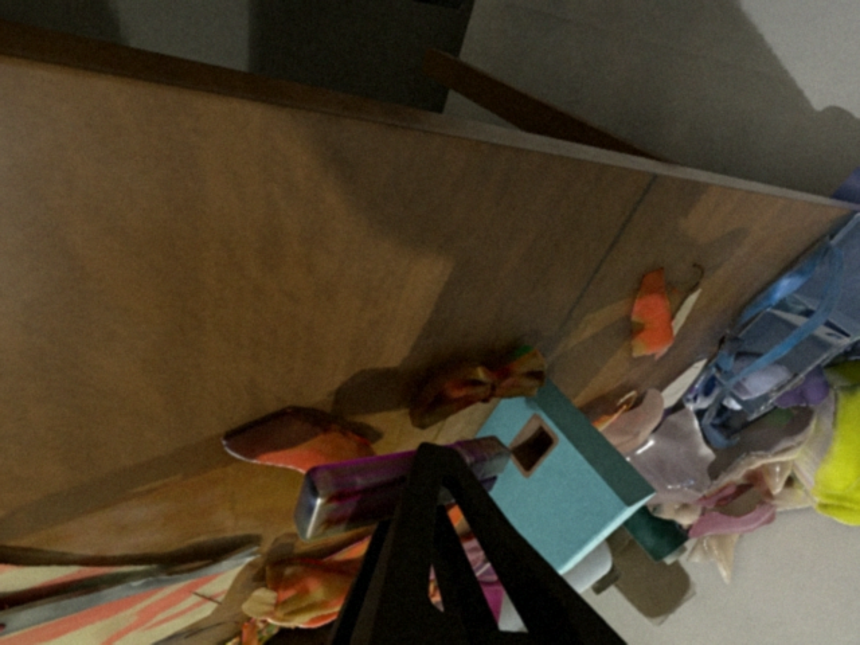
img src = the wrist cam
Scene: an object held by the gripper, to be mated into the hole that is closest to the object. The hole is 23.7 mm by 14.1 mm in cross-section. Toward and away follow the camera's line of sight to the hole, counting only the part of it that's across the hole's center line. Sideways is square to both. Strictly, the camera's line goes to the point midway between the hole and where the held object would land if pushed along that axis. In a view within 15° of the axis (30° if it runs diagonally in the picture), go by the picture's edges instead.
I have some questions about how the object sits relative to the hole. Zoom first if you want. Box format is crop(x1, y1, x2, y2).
crop(300, 260, 650, 610)
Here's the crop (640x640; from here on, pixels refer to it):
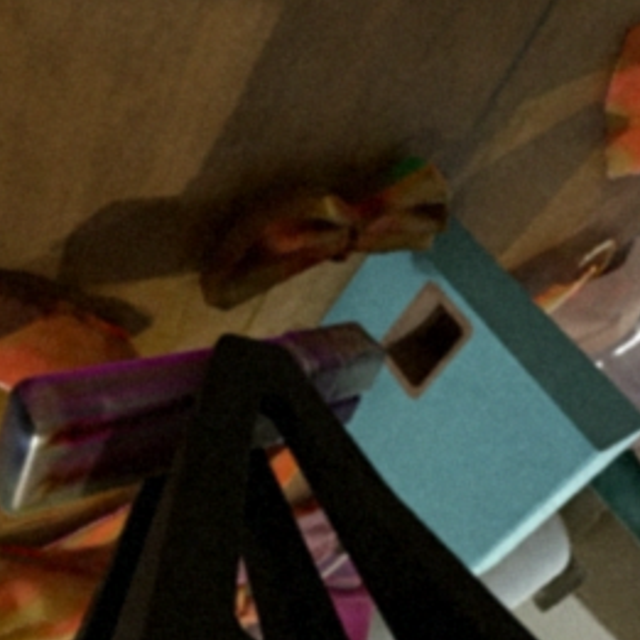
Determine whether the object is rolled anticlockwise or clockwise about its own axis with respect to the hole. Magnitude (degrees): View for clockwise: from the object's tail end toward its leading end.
anticlockwise, 11°
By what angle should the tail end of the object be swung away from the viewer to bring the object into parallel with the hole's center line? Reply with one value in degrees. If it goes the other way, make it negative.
-1
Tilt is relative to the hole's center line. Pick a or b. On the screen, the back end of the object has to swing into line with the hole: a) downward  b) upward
a
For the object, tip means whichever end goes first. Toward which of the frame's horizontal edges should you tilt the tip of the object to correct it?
Toward the top edge
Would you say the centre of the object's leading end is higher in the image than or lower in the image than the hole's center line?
lower
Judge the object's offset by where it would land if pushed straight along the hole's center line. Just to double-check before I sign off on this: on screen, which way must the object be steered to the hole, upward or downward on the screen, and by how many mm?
Upward, 2.8 mm
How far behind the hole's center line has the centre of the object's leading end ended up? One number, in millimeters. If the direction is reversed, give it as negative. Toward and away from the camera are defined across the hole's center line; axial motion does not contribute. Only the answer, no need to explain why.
-2.7
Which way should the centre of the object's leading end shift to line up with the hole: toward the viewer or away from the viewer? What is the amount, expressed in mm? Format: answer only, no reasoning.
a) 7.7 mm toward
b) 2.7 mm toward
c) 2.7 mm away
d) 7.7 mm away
c
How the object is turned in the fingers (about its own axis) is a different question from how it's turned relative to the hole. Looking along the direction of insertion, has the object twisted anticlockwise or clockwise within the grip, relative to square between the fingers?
anticlockwise
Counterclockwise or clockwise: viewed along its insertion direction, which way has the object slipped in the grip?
It has slipped counterclockwise in the grip.
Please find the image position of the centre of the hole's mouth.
x=422, y=340
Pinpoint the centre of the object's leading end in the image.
x=357, y=370
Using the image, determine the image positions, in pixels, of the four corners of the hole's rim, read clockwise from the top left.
x=429, y=288, x=466, y=331, x=415, y=391, x=382, y=347
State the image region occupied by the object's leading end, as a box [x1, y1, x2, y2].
[329, 321, 390, 417]
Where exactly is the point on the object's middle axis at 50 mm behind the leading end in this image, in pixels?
x=174, y=411
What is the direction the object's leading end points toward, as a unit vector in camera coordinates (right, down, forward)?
[0.78, 0.06, 0.62]
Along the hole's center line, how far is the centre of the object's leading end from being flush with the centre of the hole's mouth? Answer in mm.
29.7 mm
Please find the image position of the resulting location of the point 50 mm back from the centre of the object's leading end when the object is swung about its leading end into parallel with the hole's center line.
x=179, y=420
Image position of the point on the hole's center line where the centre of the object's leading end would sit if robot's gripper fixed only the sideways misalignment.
x=345, y=360
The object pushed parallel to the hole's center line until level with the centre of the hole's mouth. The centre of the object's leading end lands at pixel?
x=434, y=349
